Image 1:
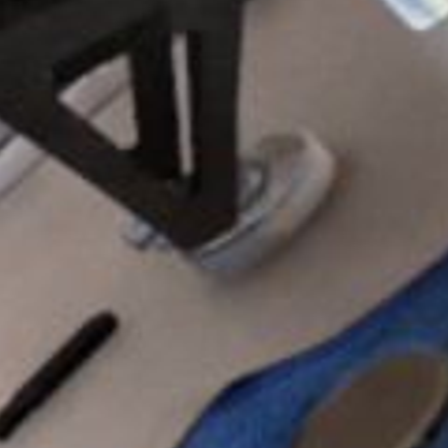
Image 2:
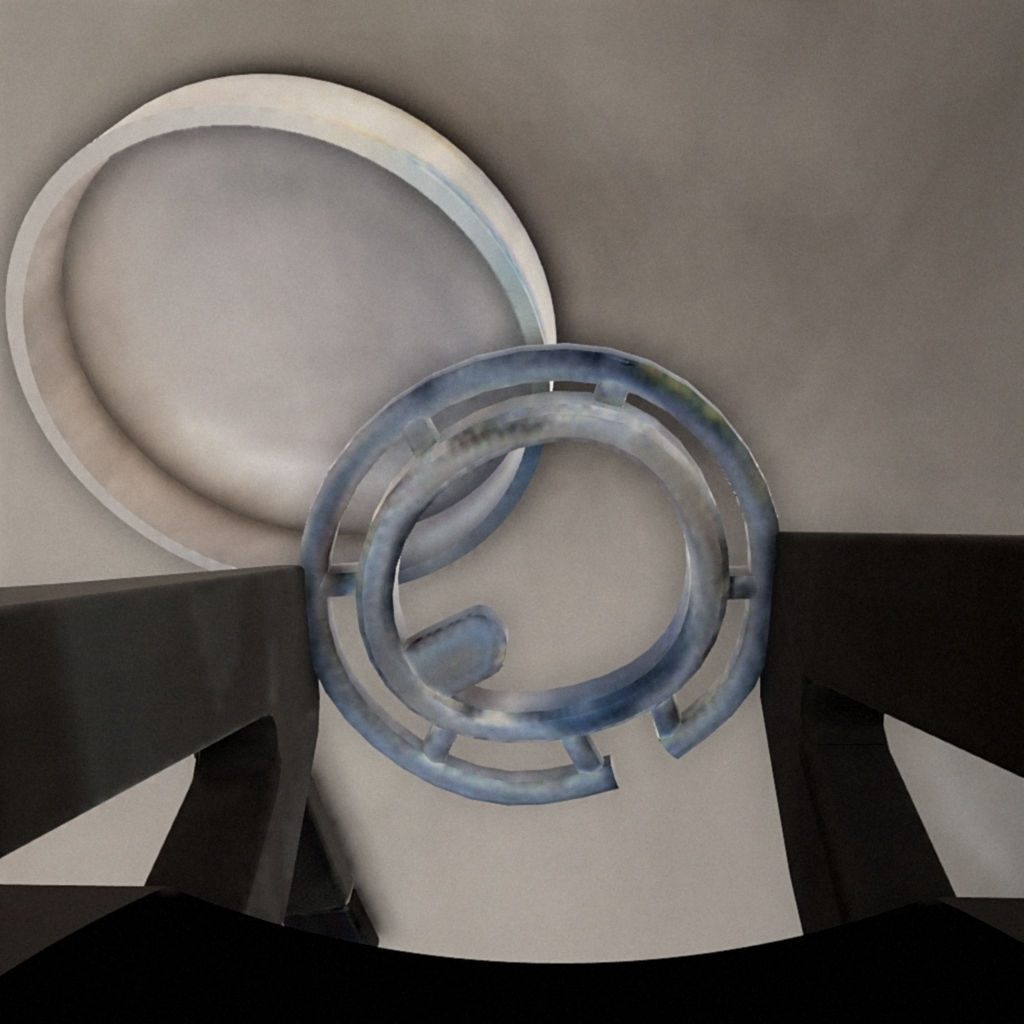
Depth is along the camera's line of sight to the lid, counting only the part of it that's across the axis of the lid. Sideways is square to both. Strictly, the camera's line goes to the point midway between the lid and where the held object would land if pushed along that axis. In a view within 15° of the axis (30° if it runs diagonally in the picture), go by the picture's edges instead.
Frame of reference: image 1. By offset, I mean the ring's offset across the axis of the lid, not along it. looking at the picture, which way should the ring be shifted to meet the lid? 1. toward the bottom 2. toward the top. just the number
2
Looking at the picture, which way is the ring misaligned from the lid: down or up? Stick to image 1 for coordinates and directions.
Down
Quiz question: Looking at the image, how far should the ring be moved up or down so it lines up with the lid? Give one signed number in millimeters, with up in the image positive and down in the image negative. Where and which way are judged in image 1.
+10.3 mm
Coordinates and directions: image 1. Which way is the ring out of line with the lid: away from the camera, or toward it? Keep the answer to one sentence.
It is out of line toward the camera.
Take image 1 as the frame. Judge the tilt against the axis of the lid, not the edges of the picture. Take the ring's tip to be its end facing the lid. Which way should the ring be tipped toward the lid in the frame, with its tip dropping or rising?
rising
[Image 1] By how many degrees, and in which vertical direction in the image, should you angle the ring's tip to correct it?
13.8° up
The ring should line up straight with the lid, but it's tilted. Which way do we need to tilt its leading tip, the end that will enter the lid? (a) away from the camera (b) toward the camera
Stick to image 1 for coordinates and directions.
b
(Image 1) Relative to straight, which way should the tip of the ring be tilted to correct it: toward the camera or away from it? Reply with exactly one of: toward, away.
toward
